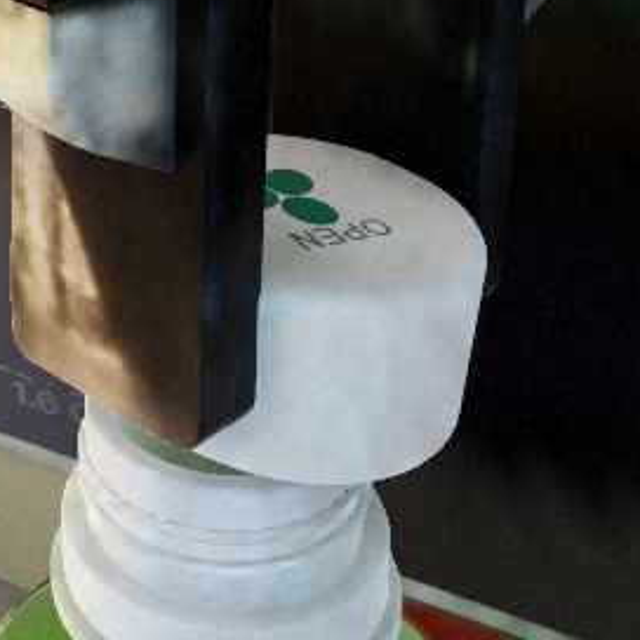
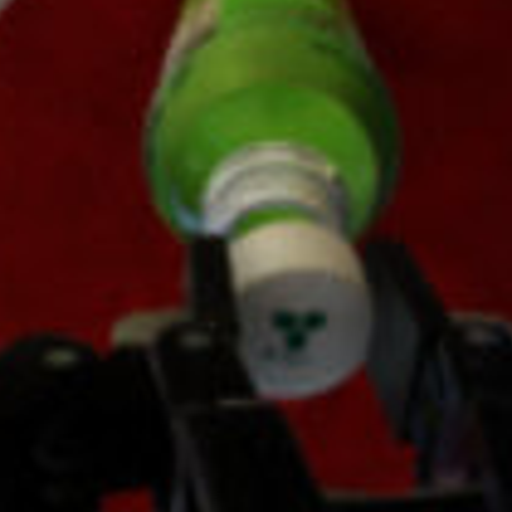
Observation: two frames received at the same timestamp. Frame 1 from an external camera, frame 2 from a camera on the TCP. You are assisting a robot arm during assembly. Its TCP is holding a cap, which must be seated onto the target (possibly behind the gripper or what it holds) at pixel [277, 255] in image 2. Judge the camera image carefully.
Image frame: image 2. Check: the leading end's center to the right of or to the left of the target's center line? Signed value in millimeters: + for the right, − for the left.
1
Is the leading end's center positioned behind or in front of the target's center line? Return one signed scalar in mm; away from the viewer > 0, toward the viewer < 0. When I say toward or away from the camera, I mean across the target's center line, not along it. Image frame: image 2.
5
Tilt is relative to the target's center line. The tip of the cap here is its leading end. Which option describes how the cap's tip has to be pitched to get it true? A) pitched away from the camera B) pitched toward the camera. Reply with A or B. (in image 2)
A
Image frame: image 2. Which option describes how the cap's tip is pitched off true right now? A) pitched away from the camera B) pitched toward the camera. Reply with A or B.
B
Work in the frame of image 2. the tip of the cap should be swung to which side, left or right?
right
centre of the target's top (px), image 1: [221, 396]
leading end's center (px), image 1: [276, 379]
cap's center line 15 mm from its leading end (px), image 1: [299, 230]
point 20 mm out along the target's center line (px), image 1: [222, 205]
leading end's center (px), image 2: [285, 285]
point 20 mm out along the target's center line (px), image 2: [279, 307]
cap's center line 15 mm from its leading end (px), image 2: [295, 329]
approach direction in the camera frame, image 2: [0.12, -0.29, 0.95]
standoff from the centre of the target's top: 4 mm
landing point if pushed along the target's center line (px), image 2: [285, 277]
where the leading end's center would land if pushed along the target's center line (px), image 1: [276, 412]
